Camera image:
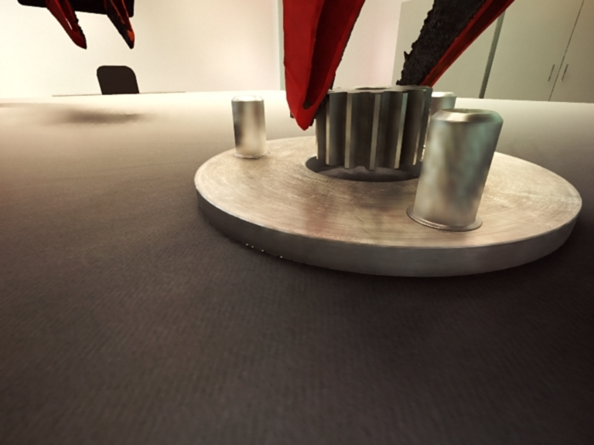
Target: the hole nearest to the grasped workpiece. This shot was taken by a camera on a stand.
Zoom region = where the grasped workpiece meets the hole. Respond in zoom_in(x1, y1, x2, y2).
zoom_in(240, 20, 500, 280)
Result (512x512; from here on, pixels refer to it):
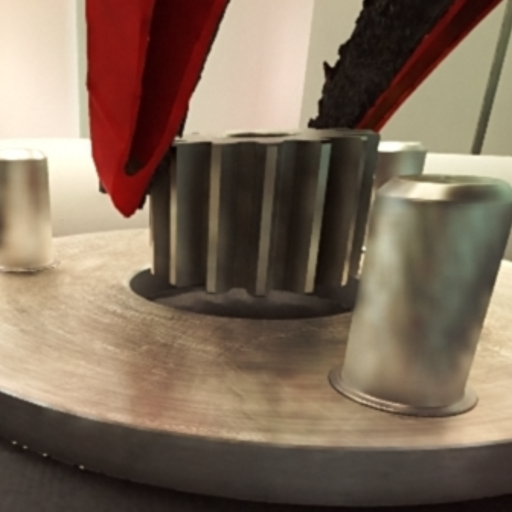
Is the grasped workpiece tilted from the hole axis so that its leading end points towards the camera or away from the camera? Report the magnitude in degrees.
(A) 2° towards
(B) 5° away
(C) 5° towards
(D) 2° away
D
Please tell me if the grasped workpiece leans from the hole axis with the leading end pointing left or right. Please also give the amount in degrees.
1° right
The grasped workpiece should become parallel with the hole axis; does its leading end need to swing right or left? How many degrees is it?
1° left
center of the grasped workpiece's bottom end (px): (250, 266)
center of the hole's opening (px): (247, 281)
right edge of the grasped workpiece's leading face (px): (357, 269)
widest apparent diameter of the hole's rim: 246 px
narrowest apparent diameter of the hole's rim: 62 px
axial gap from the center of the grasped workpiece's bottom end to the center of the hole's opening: 3.2 mm
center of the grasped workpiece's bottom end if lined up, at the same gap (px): (248, 266)
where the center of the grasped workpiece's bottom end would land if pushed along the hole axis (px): (248, 281)
